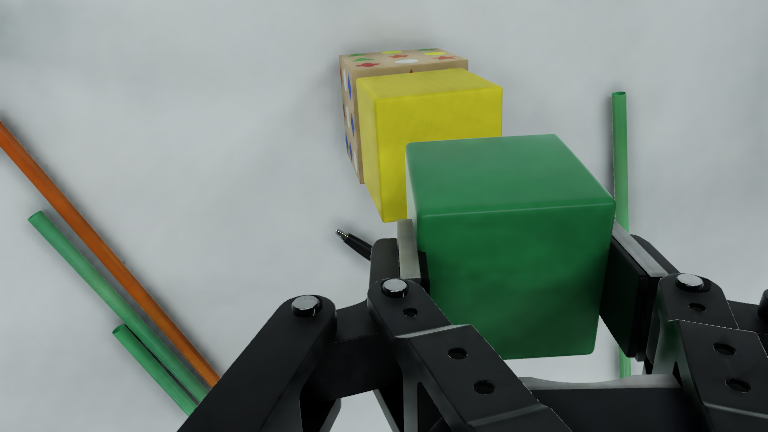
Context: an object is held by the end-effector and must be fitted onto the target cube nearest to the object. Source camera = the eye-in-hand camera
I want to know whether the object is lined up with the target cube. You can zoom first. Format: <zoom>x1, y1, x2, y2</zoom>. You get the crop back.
<zoom>280, 60, 600, 380</zoom>
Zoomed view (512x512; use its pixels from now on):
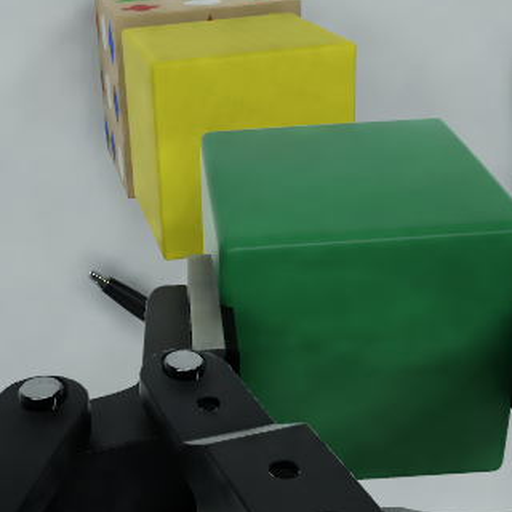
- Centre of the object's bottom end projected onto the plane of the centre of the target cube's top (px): [273, 182]
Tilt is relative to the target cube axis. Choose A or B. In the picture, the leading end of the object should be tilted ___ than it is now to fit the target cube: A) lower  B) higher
A
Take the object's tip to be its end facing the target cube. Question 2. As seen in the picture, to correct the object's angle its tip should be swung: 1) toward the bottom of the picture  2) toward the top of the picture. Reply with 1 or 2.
1
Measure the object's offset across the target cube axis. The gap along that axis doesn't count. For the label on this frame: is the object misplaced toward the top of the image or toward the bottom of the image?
Bottom
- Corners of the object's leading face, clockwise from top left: [199, 128], [443, 114], [424, 322], [206, 335]
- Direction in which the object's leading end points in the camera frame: [-0.03, -0.46, 0.89]
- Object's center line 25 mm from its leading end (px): [342, 290]
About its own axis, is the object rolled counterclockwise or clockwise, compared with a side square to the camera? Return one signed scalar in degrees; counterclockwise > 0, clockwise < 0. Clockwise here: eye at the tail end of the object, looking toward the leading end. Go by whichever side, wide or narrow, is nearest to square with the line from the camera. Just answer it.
-21
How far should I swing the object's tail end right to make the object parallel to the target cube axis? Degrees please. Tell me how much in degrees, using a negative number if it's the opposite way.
8
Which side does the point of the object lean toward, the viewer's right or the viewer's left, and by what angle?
The viewer's right, 8°
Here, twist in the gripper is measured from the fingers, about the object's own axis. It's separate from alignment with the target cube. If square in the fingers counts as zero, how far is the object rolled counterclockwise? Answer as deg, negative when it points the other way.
2
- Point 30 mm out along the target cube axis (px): [297, 196]
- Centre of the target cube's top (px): [258, 155]
